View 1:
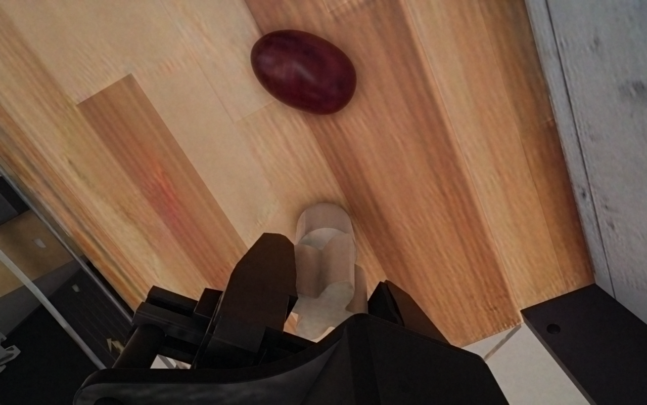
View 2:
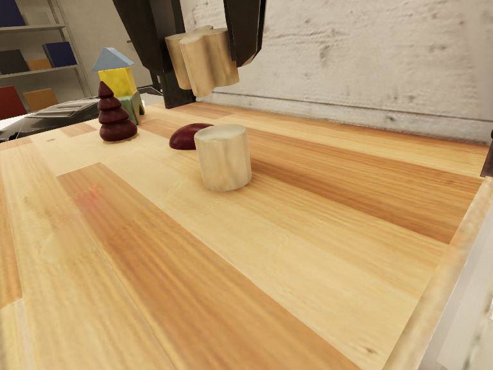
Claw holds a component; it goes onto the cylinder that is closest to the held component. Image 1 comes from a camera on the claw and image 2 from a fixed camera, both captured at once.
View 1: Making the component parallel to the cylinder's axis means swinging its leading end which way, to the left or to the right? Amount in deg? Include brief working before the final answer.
Leading end at [327, 263]
20 mm back along its center line: [324, 302]
If it were straight, that would be at [329, 294]
The difference has a component of 6.1 px to the left
At about 2.96 px/mm, that's 6.1 / 2.96 = 2.1 mm
Its back end leans asin(2.1 / 20) = 6° that way, so its leading end points to the right
=> 6 degrees left
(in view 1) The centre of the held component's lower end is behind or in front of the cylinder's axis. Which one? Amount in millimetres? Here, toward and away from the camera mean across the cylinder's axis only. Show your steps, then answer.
View 1: leading end at [327, 263], cylinder at [326, 255]
View 2: leading end at [209, 84], cylinder at [220, 131]
Let g be the gap along the axis, d the offset away from view 1's camera, and s the offset to the right in view 1
s ≈ 0.3 mm
In view 1 it looks 2.9 mm out along the axis: 0.5 g + 0.87 d = 2.9
In view 2 it looks 25.0 mm out along the axis: 0.96 g - 0.29 d + 0.06 s = 25.0
Solving: g = 23.0 mm, d = -9.9 mm
=> 9.9 mm in front
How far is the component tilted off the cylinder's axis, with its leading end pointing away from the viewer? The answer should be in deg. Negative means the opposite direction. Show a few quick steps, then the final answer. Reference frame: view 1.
If it were straight, the component would be seen about 31° from end-on
It's seen about 42° from end-on
Its back end leans 42 - 31 = 11° away from the viewer, so its leading end points toward the viewer
=> -11
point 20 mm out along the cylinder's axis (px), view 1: [328, 280]
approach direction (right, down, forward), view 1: [-0.03, -0.37, 0.93]
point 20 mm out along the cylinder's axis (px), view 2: [213, 93]
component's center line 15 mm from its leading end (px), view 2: [202, 54]
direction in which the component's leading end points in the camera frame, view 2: [0.14, 0.75, 0.65]
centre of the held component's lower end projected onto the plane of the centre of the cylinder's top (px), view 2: [216, 126]
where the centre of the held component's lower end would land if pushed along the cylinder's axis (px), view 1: [325, 236]
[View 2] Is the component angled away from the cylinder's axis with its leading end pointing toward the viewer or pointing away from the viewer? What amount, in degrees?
11 degrees away
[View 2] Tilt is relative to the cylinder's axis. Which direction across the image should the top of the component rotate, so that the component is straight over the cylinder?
Right
